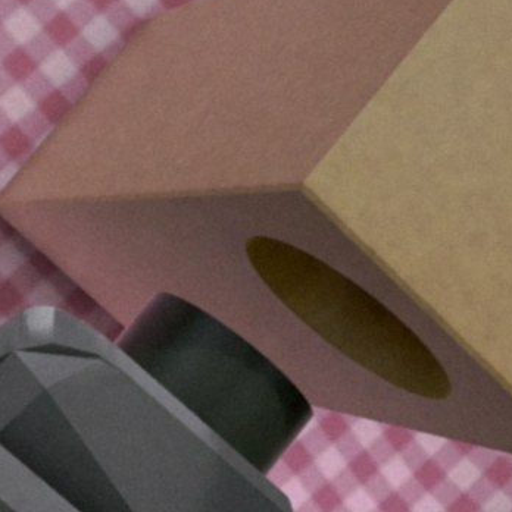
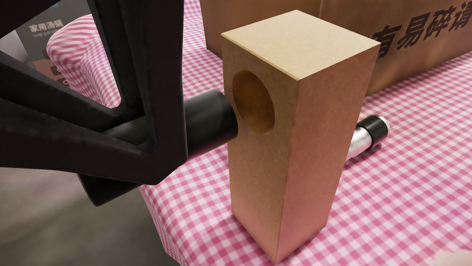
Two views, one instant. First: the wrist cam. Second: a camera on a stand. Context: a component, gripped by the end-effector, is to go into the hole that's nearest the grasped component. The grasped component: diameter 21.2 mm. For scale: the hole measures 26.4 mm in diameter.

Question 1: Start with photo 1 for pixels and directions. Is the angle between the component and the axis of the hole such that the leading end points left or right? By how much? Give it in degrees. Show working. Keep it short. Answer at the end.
Leading end at (231, 355)
10 mm back along its center line: (173, 429)
If it were straight, that would be at (172, 428)
The difference has a component of 0.6 px right
At about 9.55 px/mm, that's 0.6 / 9.55 = 0.1 mm
Its tail end leans asin(0.1 / 10) = 1° that way, so its leading end points left
So: left, 1°

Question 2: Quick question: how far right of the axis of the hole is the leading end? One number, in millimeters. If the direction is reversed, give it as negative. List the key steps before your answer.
Leading end at (231, 355), hole at (345, 318)
Gap along the axis ≈ 10.2 mm
Pushed straight in, it lands at (291, 282)
Its miss has a component of 64.9 px left
Scale that way ≈ 9.54 px/mm
Offset = 64.9 / 9.54 = 6.8 mm
So: -6.8

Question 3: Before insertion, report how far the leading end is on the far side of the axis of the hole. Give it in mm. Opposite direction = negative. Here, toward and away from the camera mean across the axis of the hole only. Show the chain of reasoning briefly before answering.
Photo 1: leading end at (231, 355), hole at (345, 318)
Photo 2: leading end at (222, 114), hole at (251, 103)
Let g be the gap along the axis, d the offset away from photo 1's camera, and s the offset to the right in photo 1
s ≈ -6.8 mm
In photo 1 it looks 10.3 mm out along the axis: 0.97 g + 0.25 d + 0.01 s = 10.3
In photo 2 it looks -0.7 mm across the axis (down is positive): 0.93 d + 0.36 s = -0.7
Solving: g = 10.2 mm, d = 1.9 mm
So: 1.9
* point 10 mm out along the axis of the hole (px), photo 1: (286, 392)
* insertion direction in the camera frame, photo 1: [0.63, -0.77, 0.09]
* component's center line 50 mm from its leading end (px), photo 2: (91, 173)
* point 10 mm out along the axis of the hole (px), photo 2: (230, 113)
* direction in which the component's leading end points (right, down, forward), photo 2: [0.81, -0.39, 0.43]
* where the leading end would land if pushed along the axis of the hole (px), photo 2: (243, 105)
